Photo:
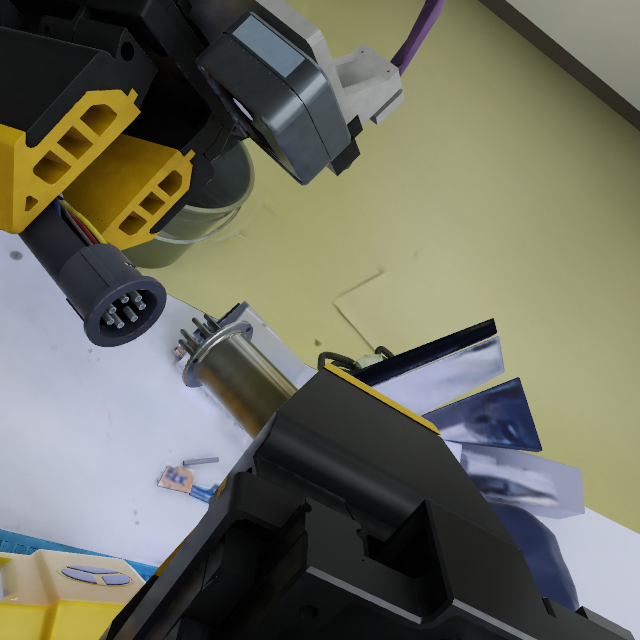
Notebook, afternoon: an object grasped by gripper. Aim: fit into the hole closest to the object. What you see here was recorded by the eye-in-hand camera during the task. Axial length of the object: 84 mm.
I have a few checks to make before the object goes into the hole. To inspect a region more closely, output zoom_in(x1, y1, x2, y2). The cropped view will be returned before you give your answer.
zoom_in(80, 210, 350, 480)
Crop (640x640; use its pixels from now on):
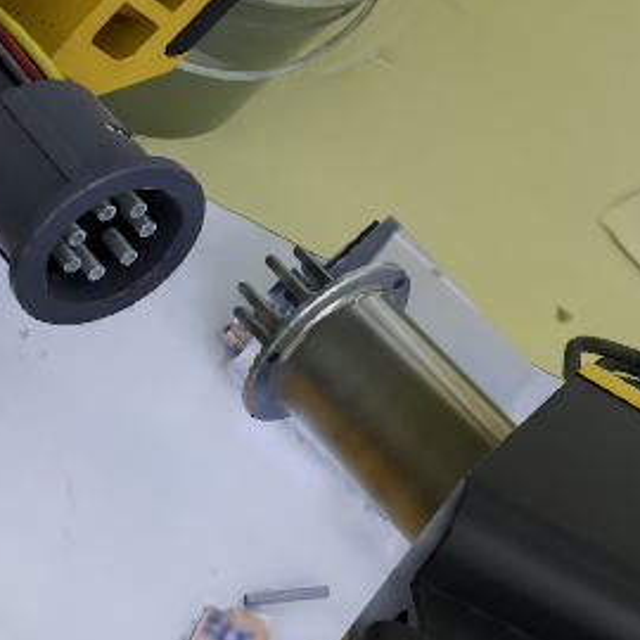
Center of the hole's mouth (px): [116, 248]
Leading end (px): [269, 280]
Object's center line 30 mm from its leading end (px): [408, 425]
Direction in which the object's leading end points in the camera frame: [-0.69, -0.65, 0.31]
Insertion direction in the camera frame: [-0.67, -0.65, 0.37]
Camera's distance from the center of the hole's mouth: 20.1 cm
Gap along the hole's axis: 18.5 mm
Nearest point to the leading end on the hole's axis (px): [188, 334]
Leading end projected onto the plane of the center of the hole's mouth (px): [196, 198]
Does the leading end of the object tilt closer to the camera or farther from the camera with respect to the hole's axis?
Closer
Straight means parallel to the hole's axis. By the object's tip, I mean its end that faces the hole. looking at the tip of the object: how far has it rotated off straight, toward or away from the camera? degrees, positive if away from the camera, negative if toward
-3°
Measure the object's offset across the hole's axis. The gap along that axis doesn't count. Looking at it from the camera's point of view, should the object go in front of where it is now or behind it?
front
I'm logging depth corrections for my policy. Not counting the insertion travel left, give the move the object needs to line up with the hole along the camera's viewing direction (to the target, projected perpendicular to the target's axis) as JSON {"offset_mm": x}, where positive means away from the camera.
{"offset_mm": -2.7}
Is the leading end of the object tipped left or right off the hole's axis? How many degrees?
Left, 2°
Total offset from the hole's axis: 13.5 mm
